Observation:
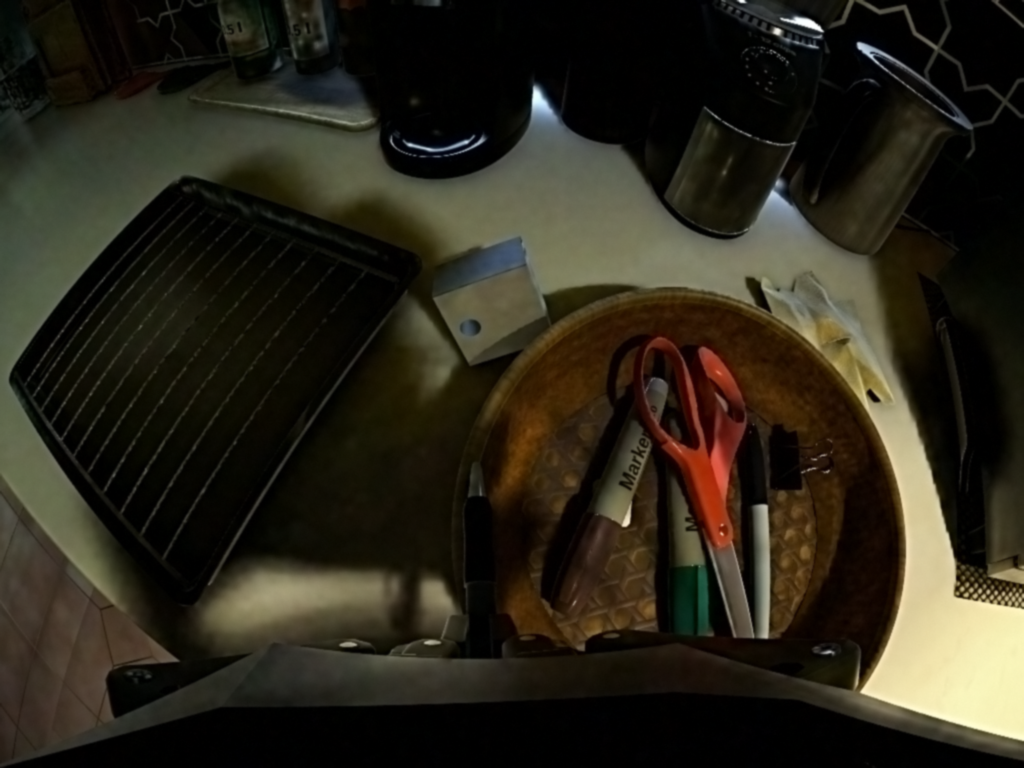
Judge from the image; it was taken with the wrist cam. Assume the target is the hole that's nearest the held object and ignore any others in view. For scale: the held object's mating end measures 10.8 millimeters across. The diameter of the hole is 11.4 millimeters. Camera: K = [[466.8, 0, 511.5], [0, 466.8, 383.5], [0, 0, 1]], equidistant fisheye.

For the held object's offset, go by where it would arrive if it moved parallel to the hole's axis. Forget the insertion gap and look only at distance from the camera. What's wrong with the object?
Too close to the camera.
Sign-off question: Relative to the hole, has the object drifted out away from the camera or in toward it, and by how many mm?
In toward the camera, 7 mm
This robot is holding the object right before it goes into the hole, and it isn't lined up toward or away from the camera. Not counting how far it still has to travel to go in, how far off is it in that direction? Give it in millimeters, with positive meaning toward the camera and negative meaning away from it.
+7 mm
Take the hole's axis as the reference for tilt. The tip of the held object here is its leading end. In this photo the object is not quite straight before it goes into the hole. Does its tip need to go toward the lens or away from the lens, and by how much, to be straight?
Away from the lens, 6°
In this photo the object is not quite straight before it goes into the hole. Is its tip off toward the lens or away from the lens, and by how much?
Toward the lens, 6°
